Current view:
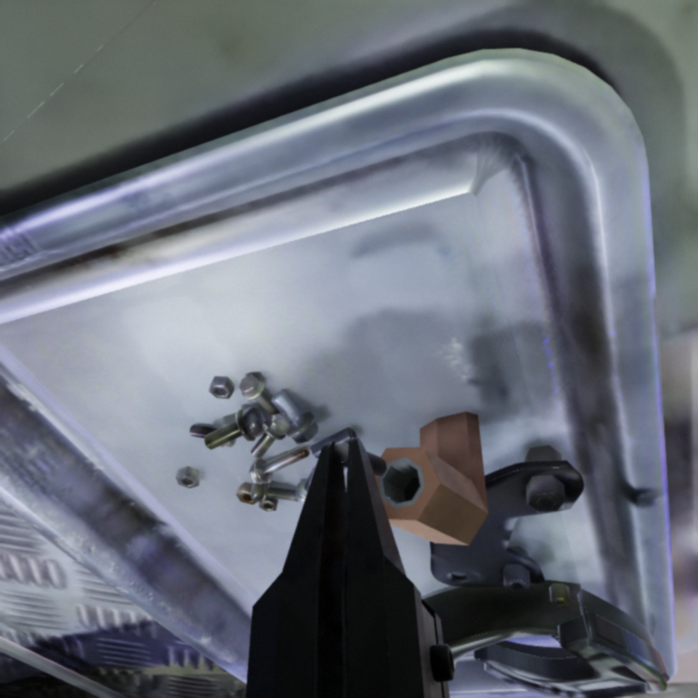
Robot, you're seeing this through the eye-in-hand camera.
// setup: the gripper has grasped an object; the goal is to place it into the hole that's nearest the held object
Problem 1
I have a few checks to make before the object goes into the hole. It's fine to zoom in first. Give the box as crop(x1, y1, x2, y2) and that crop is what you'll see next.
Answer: crop(300, 360, 460, 520)
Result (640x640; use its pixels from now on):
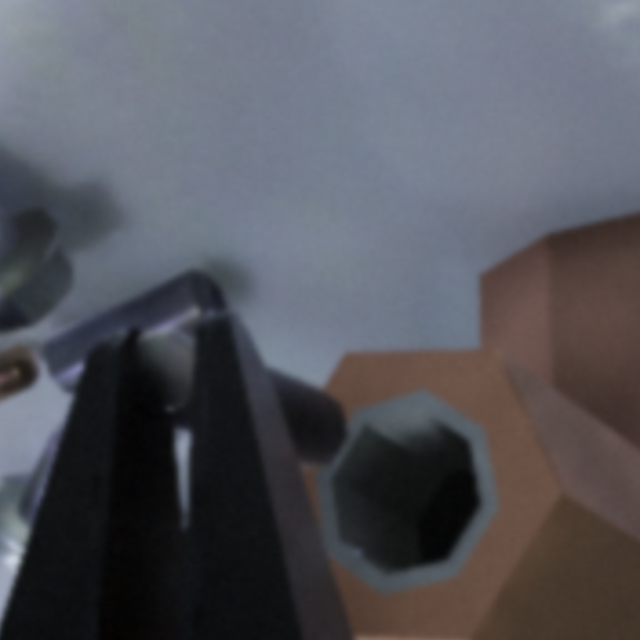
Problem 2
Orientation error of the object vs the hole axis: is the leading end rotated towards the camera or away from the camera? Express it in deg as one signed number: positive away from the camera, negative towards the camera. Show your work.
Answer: Leading end at (311, 429)
10 mm back along its center line: (240, 402)
If it were straight, that would be at (228, 382)
The difference has a component of 19.2 px towards the camera
At about 15.31 px/mm, that's 19.2 / 15.31 = 1.3 mm
Its rear end leans asin(1.3 / 10) = 7° that way, so its leading end points away from the camera
Final answer: +7
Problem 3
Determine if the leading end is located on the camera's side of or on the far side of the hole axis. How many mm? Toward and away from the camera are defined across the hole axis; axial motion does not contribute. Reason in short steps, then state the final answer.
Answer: Leading end at (311, 429), hole at (404, 490)
Gap along the axis ≈ 4.9 mm
Pushed straight in, it lands at (349, 450)
Its miss has a component of 67.5 px away from the camera
Scale that way ≈ 14.91 px/mm
Offset = 67.5 / 14.91 = 4.5 mm
Final answer: Far side, 4.5 mm
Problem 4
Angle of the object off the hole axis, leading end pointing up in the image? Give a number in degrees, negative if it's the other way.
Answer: +4
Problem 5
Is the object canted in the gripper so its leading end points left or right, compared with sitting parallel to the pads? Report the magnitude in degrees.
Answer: Right, 8 degrees
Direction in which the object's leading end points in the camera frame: [0.43, 0.31, 0.85]
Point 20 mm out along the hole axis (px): (240, 398)
